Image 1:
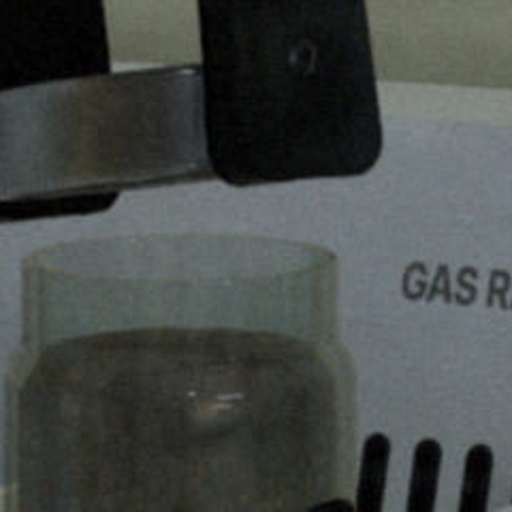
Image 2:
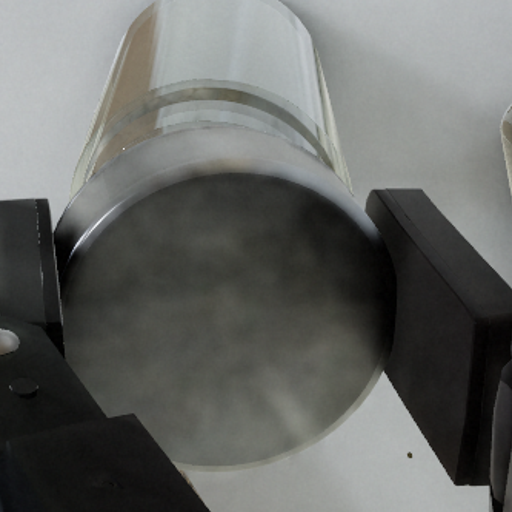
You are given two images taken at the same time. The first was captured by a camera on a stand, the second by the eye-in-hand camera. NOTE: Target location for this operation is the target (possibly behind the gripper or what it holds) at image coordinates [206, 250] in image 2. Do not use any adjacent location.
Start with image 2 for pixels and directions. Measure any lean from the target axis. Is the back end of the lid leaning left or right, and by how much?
Right, 11°
